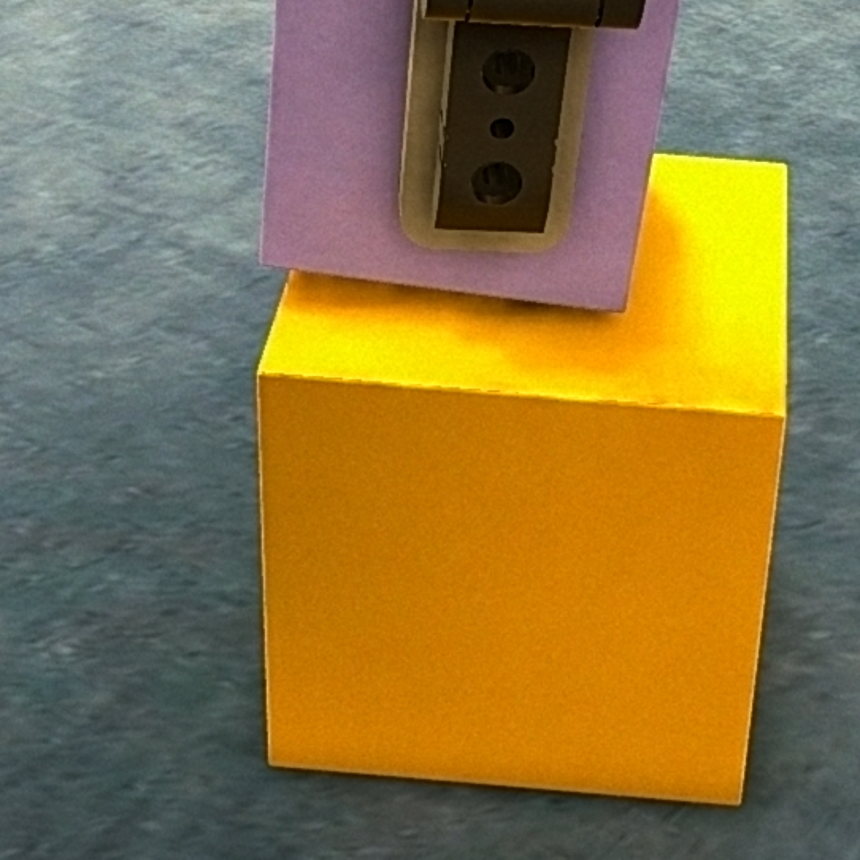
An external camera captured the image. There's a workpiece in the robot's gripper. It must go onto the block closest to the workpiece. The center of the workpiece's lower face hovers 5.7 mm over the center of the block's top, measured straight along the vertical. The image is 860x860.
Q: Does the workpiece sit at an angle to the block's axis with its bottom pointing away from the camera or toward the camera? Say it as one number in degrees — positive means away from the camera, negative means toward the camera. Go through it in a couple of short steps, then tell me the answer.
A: Bottom at x=457, y=193
10 mm back along its center line: x=464, y=133
If it were straight, that would be at x=458, y=130
The difference has a component of 2.0 px toward the camera
At about 3.33 px/mm, that's 2.0 / 3.33 = 0.6 mm
Its top leans asin(0.6 / 10) = 3° that way, so its bottom points away from the camera
Final answer: 3
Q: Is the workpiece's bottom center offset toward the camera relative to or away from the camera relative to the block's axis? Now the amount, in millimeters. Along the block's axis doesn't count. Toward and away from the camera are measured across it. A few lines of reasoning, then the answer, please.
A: Bottom at x=457, y=193, block at x=542, y=259
Gap along the axis ≈ 5.7 mm
Pushed straight on, it lands at x=456, y=227
Its miss has a component of 27.9 px away from the camera
Scale that way ≈ 3.53 px/mm
Offset = 27.9 / 3.53 = 7.9 mm
Final answer: away, 7.9 mm
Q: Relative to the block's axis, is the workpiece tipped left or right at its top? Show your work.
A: Bottom at x=457, y=193
10 mm back along its center line: x=464, y=133
If it were straight, that would be at x=458, y=130
The difference has a component of 5.8 px right
At about 7.12 px/mm, that's 5.8 / 7.12 = 0.8 mm
Its top leans asin(0.8 / 10) = 5° that way, so its bottom points left
Final answer: right
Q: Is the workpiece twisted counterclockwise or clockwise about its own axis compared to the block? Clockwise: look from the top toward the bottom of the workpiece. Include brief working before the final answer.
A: Across its bottom, its midline runs from x=283, y=169 to x=629, y=216
Matched to the block, that would run from x=284, y=166 to x=629, y=219
So it's rolled about 2° counterclockwise
Final answer: counterclockwise
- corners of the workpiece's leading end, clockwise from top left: x=306, y=82, x=633, y=127, x=625, y=315, x=258, y=267
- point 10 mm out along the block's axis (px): x=545, y=197
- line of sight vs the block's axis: 59°
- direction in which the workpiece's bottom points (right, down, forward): [-0.13, 0.78, 0.61]
